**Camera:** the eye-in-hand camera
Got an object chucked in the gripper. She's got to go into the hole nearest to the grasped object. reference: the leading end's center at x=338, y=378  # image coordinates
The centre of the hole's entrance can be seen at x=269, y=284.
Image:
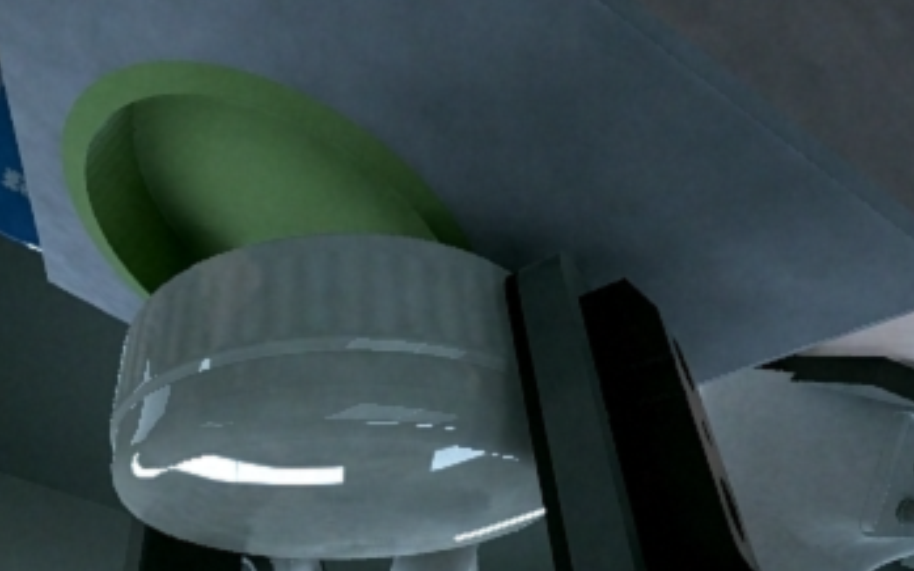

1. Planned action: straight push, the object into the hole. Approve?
No. Swing the object's back end 21° left and 8° away from the camera, pivoting on its leading end. Move the object 18.8 mm left and 6.5 mm away from the camera. Then push it straight in.
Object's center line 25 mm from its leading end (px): x=341, y=521
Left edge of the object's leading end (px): x=125, y=345
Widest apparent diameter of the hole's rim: 421 px
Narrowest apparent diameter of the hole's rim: 235 px
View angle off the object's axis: 60°
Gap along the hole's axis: 14.6 mm
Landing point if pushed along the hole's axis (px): x=367, y=313
